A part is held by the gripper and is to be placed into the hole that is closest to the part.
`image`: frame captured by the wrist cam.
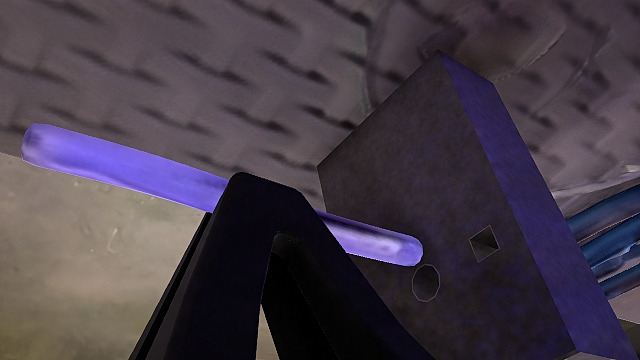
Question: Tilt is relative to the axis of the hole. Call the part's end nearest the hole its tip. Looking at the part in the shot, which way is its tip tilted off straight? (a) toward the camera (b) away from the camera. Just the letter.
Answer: a
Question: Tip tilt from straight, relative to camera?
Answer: 4° toward the camera.
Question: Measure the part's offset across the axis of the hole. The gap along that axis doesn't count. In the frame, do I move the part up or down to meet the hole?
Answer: down
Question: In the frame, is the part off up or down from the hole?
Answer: up
